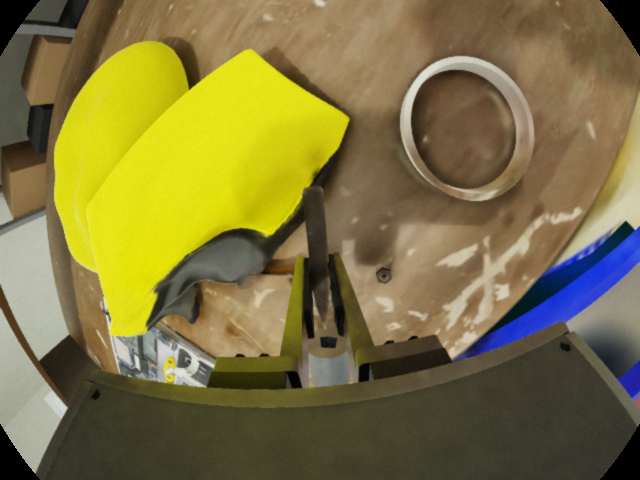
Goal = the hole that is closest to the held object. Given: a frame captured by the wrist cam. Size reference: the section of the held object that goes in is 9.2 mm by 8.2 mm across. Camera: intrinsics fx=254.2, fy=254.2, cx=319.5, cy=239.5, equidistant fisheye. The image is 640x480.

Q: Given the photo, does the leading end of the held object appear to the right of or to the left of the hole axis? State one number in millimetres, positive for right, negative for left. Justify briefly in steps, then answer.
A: Leading end at (324,324), hole at (327,342)
Gap along the axis ≈ 20.3 mm
Pushed straight in, it lands at (326,343)
Its miss has a component of 0.9 px left
Scale that way ≈ 1.29 px/mm
Offset = 0.9 / 1.29 = 0.7 mm
=> -0.7
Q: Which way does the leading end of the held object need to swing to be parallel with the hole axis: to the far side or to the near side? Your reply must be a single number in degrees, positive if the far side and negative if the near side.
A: -16
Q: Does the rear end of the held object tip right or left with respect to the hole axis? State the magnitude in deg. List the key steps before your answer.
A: Leading end at (324,324)
50 mm back along its center line: (320,276)
If it were straight, that would be at (319,263)
The difference has a component of 0.1 px right
At about 1.64 px/mm, that's 0.1 / 1.64 = 0.1 mm
Its rear end leans asin(0.1 / 50) = 0° that way
=> 0°
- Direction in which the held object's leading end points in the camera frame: [0.07, 0.80, 0.60]
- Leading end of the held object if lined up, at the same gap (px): (325,322)
